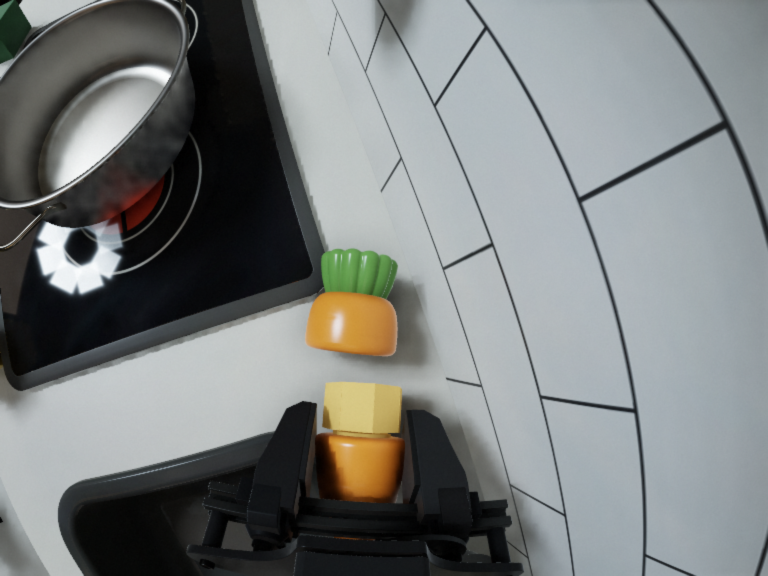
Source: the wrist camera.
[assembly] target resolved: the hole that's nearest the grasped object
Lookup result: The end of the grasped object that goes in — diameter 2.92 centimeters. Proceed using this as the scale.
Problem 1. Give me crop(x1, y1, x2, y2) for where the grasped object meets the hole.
crop(280, 280, 510, 510)
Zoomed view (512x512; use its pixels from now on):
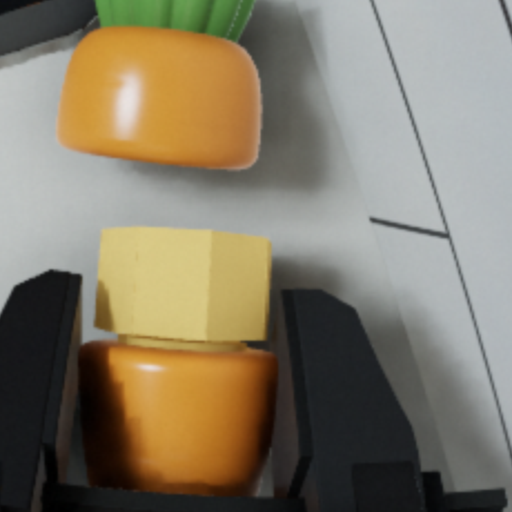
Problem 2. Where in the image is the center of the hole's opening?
(154, 159)
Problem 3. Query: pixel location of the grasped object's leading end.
(188, 237)
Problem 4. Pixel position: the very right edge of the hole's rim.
(240, 168)
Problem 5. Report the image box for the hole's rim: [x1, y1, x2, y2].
[70, 149, 239, 169]
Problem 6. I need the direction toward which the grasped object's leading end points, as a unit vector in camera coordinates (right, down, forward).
[0.05, -0.93, 0.36]
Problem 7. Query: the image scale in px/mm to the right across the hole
5.6
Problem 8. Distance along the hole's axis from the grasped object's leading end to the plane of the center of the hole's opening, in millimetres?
13.2 mm
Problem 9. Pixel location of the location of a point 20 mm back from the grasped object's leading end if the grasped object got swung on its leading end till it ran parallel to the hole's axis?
(178, 343)
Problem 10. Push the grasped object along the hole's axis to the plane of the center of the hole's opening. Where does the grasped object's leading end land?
(196, 164)
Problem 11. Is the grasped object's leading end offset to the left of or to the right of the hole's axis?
Right
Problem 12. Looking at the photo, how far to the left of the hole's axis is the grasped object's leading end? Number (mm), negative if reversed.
-7.5
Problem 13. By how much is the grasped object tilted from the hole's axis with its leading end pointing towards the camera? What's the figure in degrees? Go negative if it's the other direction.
-12
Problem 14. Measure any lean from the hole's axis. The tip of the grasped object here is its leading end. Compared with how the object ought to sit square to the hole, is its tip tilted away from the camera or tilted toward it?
Away from the camera
